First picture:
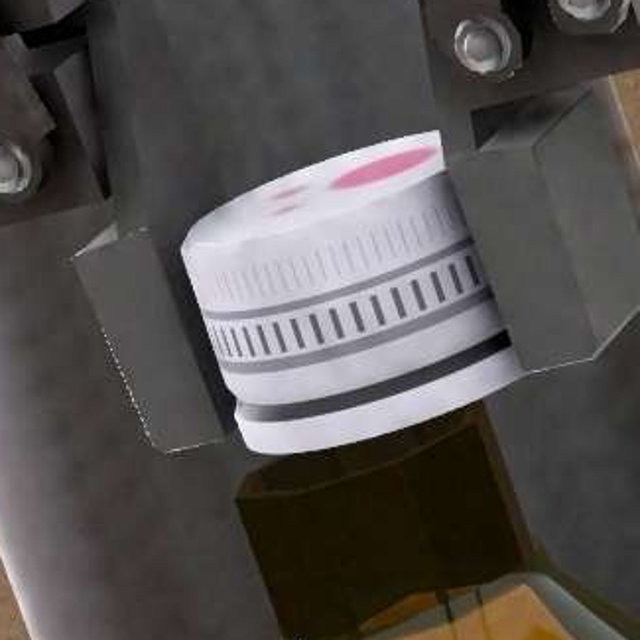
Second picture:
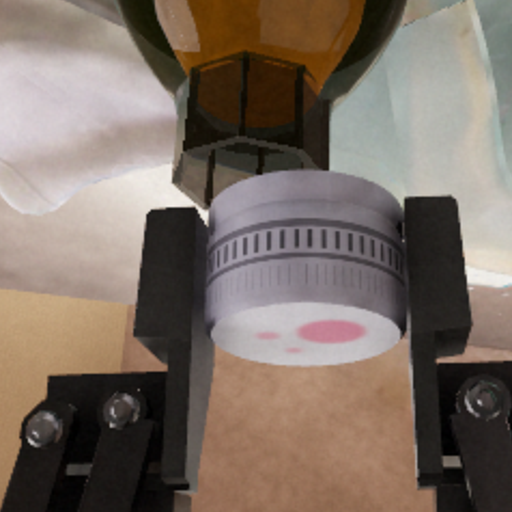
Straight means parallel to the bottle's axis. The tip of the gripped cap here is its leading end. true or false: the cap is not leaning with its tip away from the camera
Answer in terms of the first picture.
false
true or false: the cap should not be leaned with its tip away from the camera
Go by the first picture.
true
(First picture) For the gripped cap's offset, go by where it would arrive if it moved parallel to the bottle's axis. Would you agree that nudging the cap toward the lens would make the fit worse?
Yes
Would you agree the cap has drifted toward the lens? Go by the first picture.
Yes
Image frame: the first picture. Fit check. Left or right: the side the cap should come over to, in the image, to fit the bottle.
Left
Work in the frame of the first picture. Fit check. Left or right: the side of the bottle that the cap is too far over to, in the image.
Right
